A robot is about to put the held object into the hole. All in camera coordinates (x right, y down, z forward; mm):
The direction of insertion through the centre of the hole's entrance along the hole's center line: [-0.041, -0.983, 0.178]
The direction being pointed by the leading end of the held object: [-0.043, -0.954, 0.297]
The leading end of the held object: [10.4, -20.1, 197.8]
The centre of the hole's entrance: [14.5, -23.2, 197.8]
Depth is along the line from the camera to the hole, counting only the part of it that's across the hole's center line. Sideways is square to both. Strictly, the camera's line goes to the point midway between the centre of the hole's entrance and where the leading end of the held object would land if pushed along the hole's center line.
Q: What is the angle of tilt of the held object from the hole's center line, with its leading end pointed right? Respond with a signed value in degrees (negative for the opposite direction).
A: -1
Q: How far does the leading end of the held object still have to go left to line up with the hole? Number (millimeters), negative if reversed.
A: -4.2
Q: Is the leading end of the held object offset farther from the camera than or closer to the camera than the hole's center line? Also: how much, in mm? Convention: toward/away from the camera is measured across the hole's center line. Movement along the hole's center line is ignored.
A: Farther, 0.1 mm
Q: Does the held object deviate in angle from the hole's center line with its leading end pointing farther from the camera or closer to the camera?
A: Farther
